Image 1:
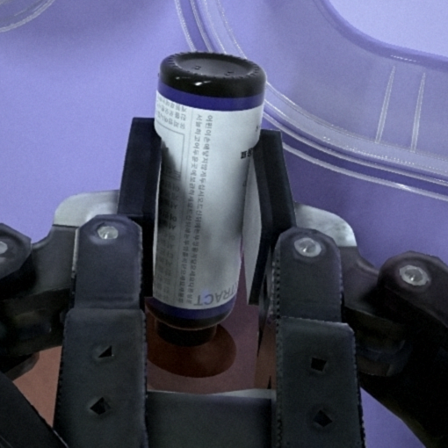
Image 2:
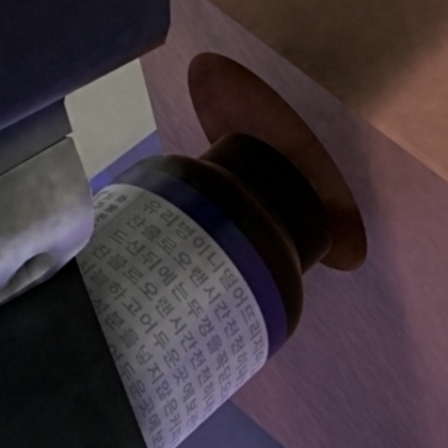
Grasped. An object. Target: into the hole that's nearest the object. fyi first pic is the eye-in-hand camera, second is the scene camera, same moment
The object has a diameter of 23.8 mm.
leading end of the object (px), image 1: [185, 327]
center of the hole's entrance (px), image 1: [185, 340]
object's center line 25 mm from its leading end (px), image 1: [194, 243]
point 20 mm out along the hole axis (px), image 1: [204, 277]
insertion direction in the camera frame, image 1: [-0.25, 0.87, 0.42]
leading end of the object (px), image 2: [273, 196]
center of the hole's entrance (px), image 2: [275, 162]
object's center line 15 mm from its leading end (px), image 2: [173, 285]
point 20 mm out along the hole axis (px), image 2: [127, 277]
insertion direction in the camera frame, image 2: [0.75, -0.56, 0.37]
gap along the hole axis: 2 mm
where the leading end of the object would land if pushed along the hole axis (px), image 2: [290, 182]
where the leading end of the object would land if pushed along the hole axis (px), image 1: [183, 334]

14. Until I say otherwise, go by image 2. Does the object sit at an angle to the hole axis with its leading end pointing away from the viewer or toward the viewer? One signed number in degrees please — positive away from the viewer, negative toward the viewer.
8

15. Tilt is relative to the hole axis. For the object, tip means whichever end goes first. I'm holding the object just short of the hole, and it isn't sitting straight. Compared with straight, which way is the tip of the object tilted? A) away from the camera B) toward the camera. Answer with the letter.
A

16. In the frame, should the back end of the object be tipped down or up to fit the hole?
up

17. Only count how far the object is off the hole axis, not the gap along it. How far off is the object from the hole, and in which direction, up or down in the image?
3 mm down
